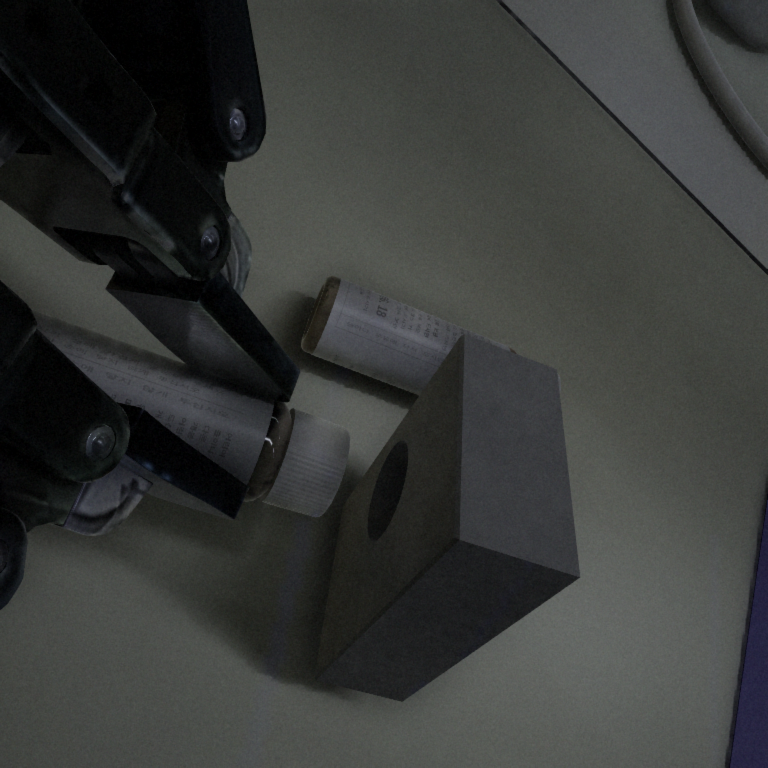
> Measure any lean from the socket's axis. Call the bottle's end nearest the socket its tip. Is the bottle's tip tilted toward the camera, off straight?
No.
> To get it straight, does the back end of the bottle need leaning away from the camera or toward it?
Away from the camera
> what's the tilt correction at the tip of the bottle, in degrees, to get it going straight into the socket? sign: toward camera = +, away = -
+4°
